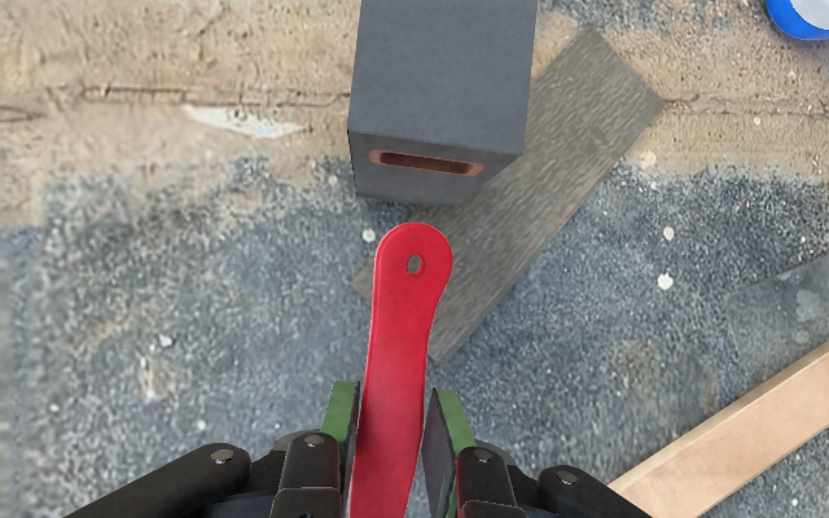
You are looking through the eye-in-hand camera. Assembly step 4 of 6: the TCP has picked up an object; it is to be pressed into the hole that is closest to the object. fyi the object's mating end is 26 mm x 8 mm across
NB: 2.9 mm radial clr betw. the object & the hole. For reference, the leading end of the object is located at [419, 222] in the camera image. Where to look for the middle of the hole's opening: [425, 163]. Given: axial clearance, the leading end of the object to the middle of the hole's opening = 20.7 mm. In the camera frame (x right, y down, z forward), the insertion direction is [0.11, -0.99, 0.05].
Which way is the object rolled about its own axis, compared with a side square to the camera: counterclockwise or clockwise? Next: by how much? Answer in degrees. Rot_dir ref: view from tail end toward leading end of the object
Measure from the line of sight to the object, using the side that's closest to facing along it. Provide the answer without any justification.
11° clockwise

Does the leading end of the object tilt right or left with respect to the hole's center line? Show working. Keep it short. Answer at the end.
Leading end at [419, 222]
50 mm back along its center line: [399, 369]
If it were straight, that would be at [403, 374]
The difference has a component of 4.8 px left
At about 3.01 px/mm, that's 4.8 / 3.01 = 1.6 mm
Its tail end leans asin(1.6 / 50) = 2° that way, so its leading end points right
Final answer: right

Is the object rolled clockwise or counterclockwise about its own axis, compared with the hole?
clockwise

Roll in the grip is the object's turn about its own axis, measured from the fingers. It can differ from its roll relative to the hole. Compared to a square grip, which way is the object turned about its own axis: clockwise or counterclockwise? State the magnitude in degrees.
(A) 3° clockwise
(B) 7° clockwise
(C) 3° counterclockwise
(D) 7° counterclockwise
B

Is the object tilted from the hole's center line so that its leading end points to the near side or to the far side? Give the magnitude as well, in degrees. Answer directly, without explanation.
6° to the near side

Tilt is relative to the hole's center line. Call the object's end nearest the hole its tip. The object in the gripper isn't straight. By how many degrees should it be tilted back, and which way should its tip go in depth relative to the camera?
6°, tip away from the camera

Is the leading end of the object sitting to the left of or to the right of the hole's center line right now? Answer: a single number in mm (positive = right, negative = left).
0.2

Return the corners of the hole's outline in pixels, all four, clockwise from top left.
[379, 151], [476, 164], [466, 174], [378, 162]

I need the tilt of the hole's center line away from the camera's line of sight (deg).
74

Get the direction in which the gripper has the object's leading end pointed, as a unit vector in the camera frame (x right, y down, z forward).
[0.14, -0.99, -0.06]

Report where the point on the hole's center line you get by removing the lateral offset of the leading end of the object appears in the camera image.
[419, 223]

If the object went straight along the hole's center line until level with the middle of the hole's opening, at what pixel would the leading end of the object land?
[426, 161]
